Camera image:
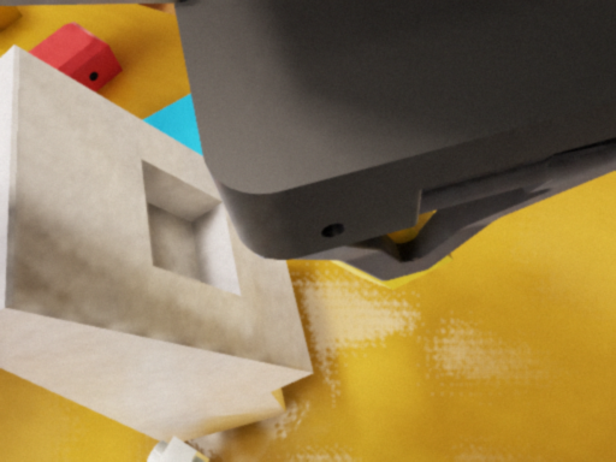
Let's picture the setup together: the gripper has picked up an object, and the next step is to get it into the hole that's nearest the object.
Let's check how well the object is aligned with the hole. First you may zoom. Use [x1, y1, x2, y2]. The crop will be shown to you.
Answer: [70, 90, 440, 460]
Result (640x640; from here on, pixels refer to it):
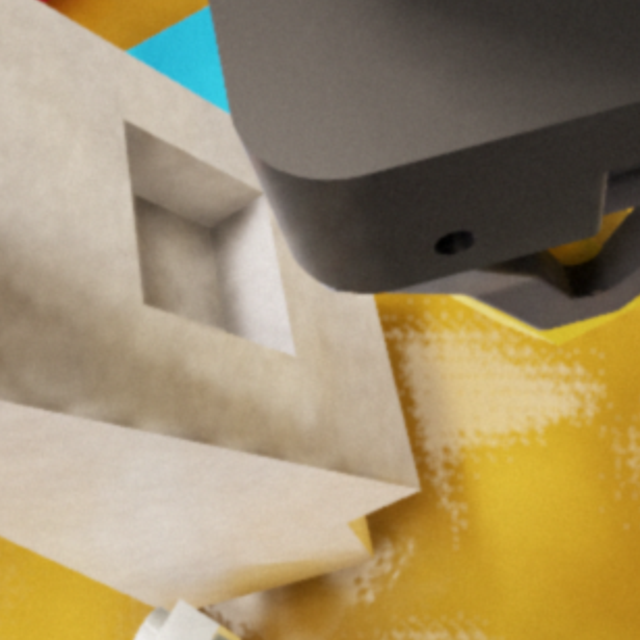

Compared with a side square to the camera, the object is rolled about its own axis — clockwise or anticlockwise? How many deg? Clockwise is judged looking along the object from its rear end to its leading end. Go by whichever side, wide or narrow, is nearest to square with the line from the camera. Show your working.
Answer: Across its leading end, its midline runs from x=441, y=180 to x=483, y=319
Square to the camera, that would run from x=421, y=174 to x=502, y=320
So it's rolled about 32° clockwise
So: 32° clockwise

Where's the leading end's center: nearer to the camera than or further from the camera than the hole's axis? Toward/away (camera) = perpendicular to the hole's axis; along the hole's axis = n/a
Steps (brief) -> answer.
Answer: Leading end at x=461, y=247, hole at x=212, y=241
Gap along the axis ≈ 34.2 mm
Pushed straight in, it lands at x=304, y=333
Its miss has a component of 32.7 px further from the camera
Scale that way ≈ 3.06 px/mm
Offset = 32.7 / 3.06 = 10.7 mm
So: further

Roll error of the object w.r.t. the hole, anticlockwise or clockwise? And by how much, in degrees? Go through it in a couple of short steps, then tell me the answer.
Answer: Across its leading end, its midline runs from x=441, y=180 to x=483, y=319
Matched to the hole, that would run from x=440, y=180 to x=484, y=319
So it's rolled about 1° clockwise
So: 1° clockwise
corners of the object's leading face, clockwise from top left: x=396, y=150, x=480, y=208, x=524, y=340, x=437, y=296
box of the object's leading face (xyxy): [396, 150, 524, 340]
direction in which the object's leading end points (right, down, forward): [-0.80, 0.46, 0.39]
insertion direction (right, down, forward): [-0.80, 0.45, 0.39]
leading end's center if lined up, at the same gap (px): x=372, y=140
